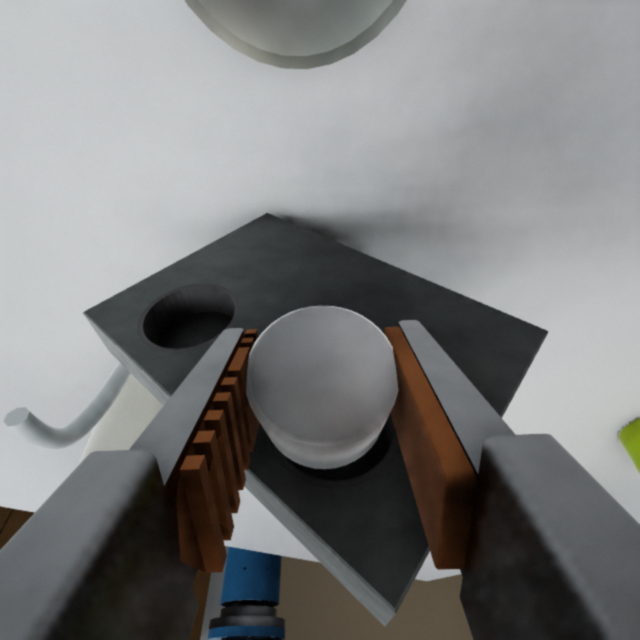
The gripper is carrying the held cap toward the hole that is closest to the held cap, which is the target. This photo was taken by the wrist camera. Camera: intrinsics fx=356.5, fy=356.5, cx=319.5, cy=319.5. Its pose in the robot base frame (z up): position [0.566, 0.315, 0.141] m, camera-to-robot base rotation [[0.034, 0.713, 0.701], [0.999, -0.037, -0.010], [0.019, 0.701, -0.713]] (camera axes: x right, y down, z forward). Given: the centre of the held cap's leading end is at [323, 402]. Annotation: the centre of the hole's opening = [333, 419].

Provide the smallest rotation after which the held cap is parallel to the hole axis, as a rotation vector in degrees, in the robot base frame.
[0, -14, 0]
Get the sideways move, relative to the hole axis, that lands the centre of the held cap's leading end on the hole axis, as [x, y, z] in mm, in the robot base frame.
[0.0, 2.1, -0.6]
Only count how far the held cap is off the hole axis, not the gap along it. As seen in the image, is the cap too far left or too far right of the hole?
Too far left
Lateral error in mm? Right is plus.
-2.1 mm
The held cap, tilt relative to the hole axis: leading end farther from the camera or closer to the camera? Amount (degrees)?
farther, 14°
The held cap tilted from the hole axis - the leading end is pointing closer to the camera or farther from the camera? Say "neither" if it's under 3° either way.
farther
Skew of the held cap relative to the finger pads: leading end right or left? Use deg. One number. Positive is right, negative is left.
-1
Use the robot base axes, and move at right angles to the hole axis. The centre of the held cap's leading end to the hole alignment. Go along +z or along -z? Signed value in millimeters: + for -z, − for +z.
+0.6
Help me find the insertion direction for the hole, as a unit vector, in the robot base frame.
[1.00, 0.00, 0.00]
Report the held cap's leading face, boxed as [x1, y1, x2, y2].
[262, 347, 385, 469]
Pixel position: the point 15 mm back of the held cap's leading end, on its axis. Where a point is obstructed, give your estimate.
[322, 375]
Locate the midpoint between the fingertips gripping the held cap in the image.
[322, 359]
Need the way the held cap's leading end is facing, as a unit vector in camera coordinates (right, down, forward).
[0.03, 0.52, 0.86]
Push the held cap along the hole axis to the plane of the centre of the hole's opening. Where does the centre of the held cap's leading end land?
[324, 422]
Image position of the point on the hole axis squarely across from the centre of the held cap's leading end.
[333, 400]
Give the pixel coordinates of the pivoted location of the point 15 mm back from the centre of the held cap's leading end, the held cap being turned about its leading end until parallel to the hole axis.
[321, 357]
